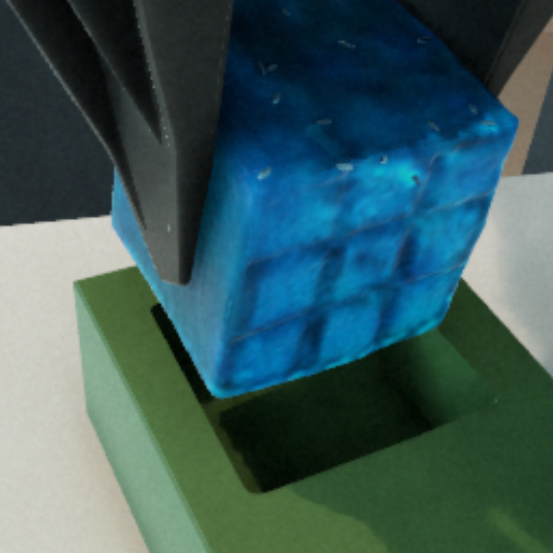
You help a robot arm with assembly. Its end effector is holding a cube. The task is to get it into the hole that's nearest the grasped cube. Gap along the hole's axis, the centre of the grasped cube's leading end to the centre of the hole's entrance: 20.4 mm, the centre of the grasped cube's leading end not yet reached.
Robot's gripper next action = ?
Swing the cube's top 5.9 deg to the left and 4.0 deg away from the viewer, pivoting on its leading end. Turn it 3.2 deg clockwise, as seen from its top. Move the cube 12 mm to the right and 4 mm toward the viewer. Then guide it straight in.
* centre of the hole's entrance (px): [318, 354]
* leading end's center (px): [276, 275]
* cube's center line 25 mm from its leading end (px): [294, 197]
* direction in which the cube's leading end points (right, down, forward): [-0.18, 0.66, 0.73]
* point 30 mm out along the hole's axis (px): [331, 263]
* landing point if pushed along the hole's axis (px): [270, 335]
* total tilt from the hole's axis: 7.2 deg
